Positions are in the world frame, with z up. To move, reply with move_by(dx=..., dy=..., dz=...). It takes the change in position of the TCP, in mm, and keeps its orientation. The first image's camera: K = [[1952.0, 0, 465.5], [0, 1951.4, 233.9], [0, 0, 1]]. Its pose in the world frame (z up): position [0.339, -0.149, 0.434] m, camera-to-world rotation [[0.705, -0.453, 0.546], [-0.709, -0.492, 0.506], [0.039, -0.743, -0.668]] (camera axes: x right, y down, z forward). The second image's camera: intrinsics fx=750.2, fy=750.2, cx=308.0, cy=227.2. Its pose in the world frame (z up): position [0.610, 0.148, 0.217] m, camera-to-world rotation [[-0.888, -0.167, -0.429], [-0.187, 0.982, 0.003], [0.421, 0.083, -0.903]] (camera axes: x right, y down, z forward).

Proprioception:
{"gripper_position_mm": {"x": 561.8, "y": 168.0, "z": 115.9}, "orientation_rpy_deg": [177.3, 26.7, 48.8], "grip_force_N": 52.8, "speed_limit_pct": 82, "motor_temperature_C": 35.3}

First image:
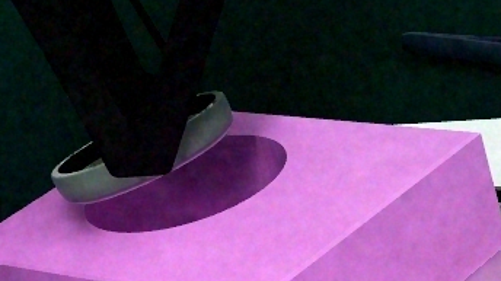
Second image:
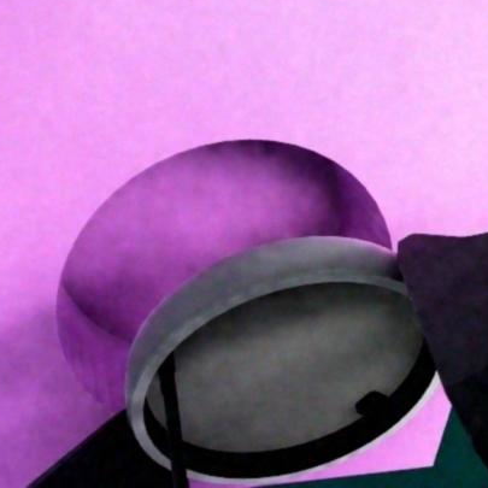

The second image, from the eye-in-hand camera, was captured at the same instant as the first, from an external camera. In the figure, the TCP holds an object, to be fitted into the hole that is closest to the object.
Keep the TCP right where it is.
move_by(dx=0.0, dy=0.0, dz=0.0)
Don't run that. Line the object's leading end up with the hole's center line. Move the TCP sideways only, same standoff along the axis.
move_by(dx=6.3, dy=-1.9, dz=0.8)
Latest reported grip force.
52.8 N
